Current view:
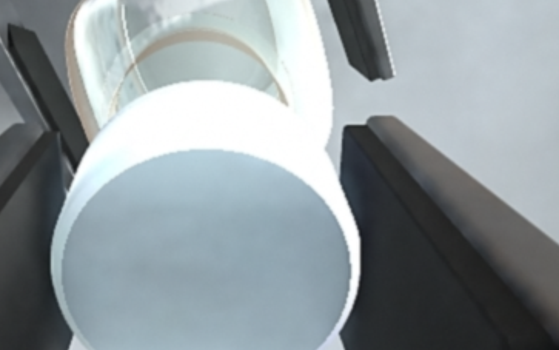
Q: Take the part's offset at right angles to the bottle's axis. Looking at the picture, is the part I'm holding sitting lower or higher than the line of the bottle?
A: lower
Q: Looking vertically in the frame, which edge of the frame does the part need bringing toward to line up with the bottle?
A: The top edge
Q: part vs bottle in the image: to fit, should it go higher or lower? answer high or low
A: high
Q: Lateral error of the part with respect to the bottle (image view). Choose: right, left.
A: Right
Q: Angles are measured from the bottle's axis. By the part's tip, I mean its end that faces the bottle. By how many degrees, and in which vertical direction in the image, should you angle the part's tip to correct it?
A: 7.1° down
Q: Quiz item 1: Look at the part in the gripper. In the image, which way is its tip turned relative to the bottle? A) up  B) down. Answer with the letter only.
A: A
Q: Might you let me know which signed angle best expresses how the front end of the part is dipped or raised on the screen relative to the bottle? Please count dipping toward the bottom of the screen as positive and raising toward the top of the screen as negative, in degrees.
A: -7.1°
